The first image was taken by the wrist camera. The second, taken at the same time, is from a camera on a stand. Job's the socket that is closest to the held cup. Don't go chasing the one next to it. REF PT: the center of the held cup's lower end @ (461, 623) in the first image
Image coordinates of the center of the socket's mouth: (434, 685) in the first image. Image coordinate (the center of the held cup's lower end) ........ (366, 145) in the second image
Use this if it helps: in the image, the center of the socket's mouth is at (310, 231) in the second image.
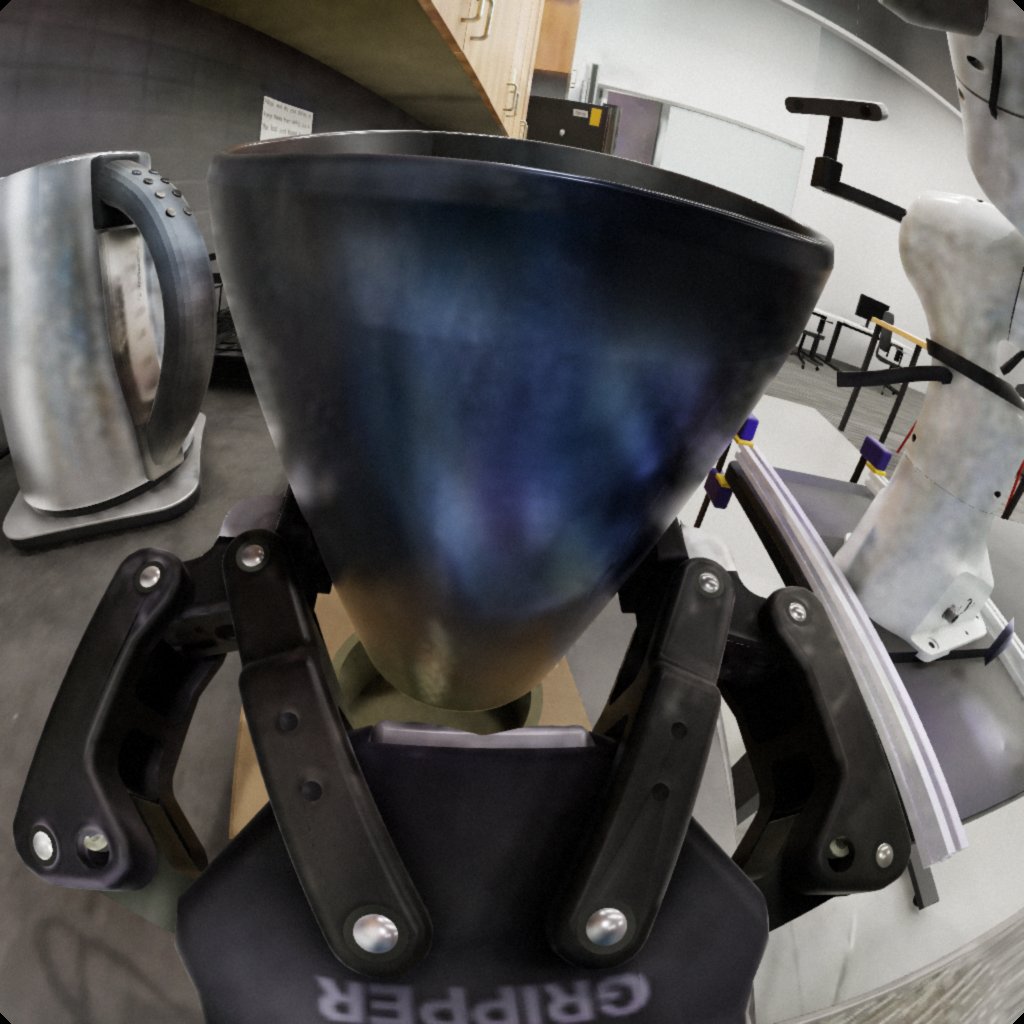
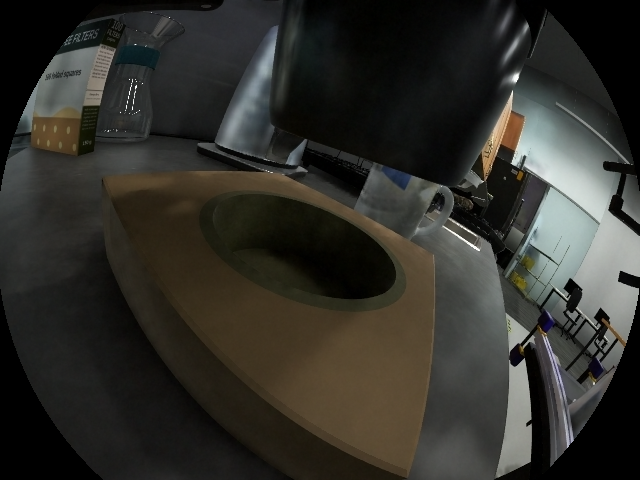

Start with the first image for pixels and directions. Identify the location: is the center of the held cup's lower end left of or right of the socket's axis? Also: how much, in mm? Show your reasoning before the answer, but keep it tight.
Leading end at (461, 623), socket at (434, 685)
Gap along the axis ≈ 35.5 mm
Pushed straight in, it lands at (456, 688)
Its miss has a component of 22.3 px right
Scale that way ≈ 2.79 px/mm
Offset = 22.3 / 2.79 = 8.0 mm
So: right, 8.0 mm
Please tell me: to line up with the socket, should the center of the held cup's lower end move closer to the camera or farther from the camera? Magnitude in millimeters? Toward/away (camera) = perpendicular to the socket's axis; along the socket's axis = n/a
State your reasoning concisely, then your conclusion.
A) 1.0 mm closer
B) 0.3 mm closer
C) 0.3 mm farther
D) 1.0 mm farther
The first image: leading end at (461, 623), socket at (434, 685)
The second image: leading end at (366, 145), socket at (310, 231)
Let g be the gap along the axis, d the offset away from the first image's camera, and s the offset to the right in the first image
s ≈ 8.0 mm
In the first image it looks 19.1 mm out along the axis: 0.57 g + 0.82 d - 0.03 s = 19.1
In the second image it looks 30.9 mm out along the axis: 0.93 g + 0.31 d - 0.21 s = 30.9
Solving: g = 35.4 mm, d = -1.0 mm
So: D
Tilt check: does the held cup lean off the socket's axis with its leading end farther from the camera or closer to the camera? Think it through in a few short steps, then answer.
Leading end at (461, 623)
50 mm back along its center line: (475, 507)
If it were straight, that would be at (475, 484)
The difference has a component of 19.9 px closer to the camera
At about 2.33 px/mm, that's 19.9 / 2.33 = 8.5 mm
Its top leans asin(8.5 / 50) = 10° that way, so its leading end points farther from the camera
So: farther
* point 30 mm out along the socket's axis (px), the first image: (435, 631)
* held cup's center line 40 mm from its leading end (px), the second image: (402, 32)
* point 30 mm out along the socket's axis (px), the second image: (341, 154)
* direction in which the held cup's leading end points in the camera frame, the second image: [-0.25, 0.81, 0.53]
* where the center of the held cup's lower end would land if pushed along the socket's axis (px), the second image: (324, 243)
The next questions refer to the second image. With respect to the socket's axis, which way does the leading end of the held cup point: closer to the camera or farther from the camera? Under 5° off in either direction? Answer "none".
farther
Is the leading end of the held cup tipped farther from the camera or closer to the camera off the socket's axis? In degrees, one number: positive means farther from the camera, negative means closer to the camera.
9
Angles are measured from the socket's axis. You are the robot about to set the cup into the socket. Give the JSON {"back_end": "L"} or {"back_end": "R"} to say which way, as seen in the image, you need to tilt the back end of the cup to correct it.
{"back_end": "R"}
